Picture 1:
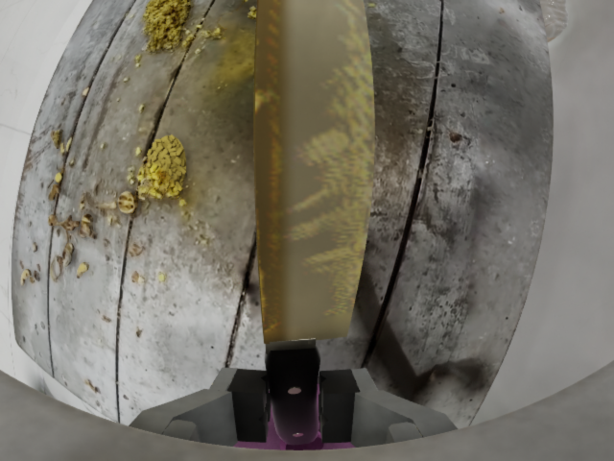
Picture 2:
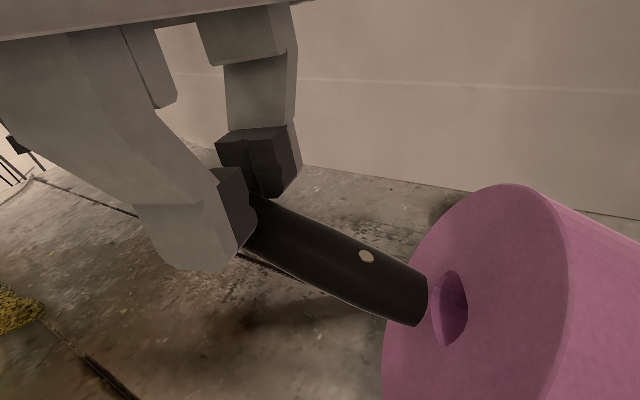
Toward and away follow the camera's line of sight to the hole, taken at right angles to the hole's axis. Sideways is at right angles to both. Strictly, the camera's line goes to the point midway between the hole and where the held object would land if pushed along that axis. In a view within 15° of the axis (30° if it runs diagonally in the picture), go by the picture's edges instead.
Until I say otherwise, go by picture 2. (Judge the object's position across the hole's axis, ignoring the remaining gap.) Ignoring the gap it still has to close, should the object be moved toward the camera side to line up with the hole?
Yes
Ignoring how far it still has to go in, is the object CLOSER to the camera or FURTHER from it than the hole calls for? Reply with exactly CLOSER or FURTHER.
FURTHER
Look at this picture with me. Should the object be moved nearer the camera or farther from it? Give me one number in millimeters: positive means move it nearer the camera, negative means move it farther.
+1 mm
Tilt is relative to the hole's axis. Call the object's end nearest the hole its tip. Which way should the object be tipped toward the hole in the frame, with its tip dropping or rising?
rising
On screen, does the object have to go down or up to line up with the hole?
Up
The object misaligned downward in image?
Yes
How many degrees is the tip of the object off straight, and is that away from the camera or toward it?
8°, toward the camera
